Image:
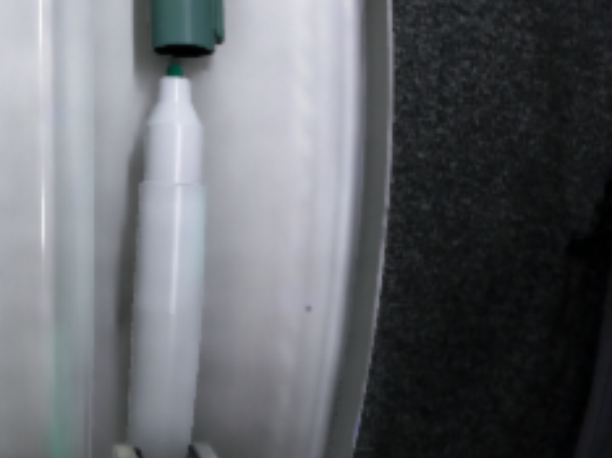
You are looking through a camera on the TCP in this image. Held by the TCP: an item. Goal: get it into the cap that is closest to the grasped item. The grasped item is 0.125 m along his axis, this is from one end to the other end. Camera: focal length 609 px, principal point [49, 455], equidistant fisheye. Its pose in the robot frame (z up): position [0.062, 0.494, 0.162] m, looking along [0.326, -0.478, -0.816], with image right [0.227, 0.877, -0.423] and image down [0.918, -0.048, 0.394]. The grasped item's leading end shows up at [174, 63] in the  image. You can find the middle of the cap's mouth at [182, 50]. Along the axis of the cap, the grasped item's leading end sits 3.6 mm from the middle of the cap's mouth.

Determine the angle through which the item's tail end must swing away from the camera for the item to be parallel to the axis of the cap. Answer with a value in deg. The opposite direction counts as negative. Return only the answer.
0

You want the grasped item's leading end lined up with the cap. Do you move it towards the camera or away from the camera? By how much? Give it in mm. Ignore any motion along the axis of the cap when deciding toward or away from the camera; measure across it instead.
Unclear from this view: somewhere between 1.0 mm towards and 11.0 mm away. I'd look again from closer, or from another side.

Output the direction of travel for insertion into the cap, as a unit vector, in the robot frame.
[-0.97, 0.23, -0.01]

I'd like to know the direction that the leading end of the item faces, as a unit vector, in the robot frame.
[-0.97, 0.24, -0.02]

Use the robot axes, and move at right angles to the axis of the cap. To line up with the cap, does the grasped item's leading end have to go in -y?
No

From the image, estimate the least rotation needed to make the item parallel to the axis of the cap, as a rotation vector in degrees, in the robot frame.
[0, 1, 1]

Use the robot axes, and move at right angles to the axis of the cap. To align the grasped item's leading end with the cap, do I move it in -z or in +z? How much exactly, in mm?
-z, 1.4 mm
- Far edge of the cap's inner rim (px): [182, 57]
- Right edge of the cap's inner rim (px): [211, 52]
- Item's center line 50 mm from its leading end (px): [169, 266]
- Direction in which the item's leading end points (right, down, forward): [0.00, -0.91, -0.41]
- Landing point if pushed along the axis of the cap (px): [174, 49]
